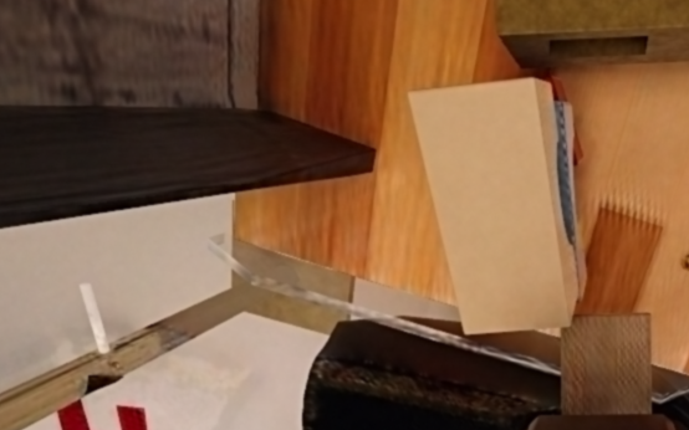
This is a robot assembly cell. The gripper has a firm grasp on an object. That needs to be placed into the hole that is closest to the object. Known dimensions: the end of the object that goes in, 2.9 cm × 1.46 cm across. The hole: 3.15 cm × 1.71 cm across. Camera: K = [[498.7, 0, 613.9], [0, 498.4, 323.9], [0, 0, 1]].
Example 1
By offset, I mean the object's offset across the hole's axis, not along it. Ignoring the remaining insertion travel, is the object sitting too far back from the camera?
No.
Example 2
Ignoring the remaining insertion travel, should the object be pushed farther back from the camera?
Yes.
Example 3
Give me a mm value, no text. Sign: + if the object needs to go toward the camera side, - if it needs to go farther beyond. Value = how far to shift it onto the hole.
-6.6
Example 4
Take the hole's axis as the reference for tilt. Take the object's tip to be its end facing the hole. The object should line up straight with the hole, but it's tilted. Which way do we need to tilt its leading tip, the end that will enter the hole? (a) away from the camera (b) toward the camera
b
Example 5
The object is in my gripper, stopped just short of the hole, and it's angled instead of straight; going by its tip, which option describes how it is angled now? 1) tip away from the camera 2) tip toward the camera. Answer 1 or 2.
1
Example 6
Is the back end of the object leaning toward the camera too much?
Yes
